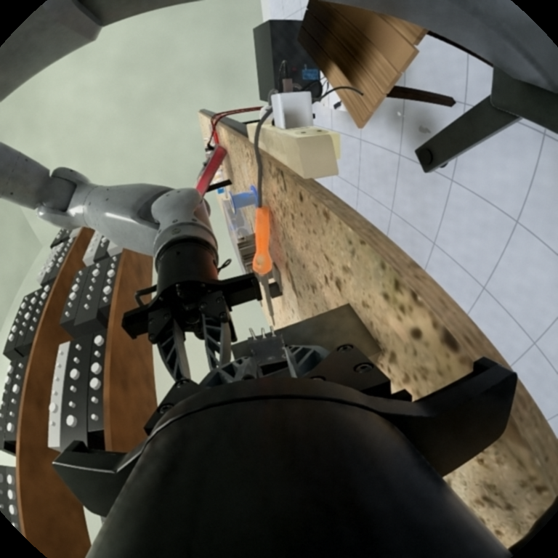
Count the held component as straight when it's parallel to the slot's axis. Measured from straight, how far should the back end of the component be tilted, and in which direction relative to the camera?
5°, toward the camera
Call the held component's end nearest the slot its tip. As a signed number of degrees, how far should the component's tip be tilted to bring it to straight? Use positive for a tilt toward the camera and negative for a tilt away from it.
-5°
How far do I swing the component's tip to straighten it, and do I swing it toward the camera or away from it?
5°, away from the camera
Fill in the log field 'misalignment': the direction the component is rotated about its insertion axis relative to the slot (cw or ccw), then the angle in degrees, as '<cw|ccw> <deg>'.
cw 12
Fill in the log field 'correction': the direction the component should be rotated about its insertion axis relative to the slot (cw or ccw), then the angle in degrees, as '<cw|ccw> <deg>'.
ccw 12
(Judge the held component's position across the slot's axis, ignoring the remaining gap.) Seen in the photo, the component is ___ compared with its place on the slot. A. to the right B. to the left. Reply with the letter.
B
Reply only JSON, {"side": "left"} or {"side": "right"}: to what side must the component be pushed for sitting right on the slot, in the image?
{"side": "right"}
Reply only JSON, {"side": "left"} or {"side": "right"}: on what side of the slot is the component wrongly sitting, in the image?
{"side": "left"}
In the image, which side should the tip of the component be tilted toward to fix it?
Left
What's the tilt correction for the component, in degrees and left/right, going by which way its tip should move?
3° left
